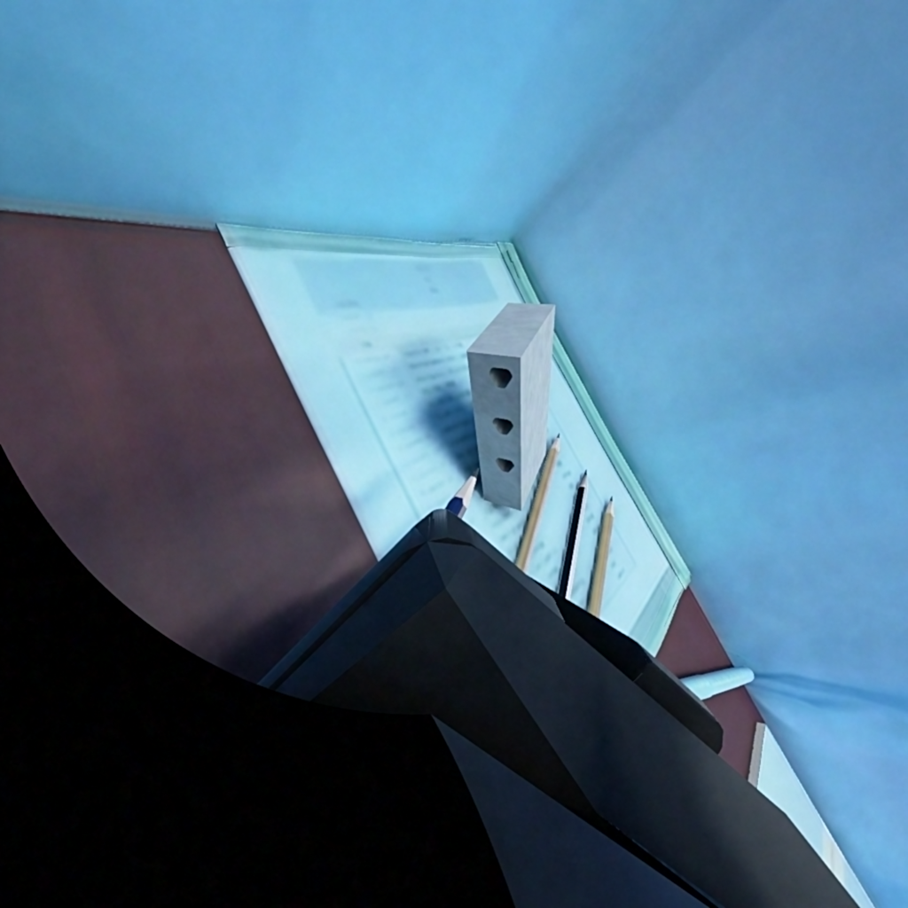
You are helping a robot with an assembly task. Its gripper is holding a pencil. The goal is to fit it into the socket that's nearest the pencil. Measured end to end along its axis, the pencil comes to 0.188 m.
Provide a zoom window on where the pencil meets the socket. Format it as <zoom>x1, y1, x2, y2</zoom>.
<zoom>400, 360, 590, 550</zoom>
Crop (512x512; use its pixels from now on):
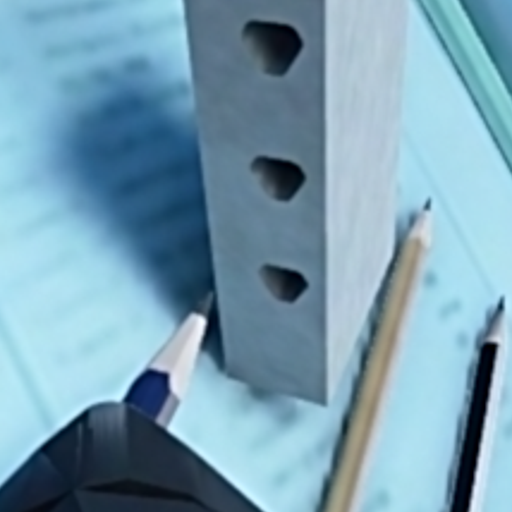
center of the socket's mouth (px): (278, 177)
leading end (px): (212, 292)
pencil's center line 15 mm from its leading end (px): (172, 366)
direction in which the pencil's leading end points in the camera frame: [0.40, -0.64, 0.66]
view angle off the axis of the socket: 44 degrees
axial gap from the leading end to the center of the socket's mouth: 28.7 mm
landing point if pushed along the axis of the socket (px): (281, 171)
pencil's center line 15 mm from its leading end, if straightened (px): (168, 368)
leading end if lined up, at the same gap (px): (208, 297)
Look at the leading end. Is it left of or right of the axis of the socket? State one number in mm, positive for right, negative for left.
0.0
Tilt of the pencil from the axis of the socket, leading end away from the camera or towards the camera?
away
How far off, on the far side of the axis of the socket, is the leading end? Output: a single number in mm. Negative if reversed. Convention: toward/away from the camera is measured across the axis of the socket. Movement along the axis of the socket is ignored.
-1.6
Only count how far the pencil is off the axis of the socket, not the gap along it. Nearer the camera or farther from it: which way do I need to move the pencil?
Farther from it.
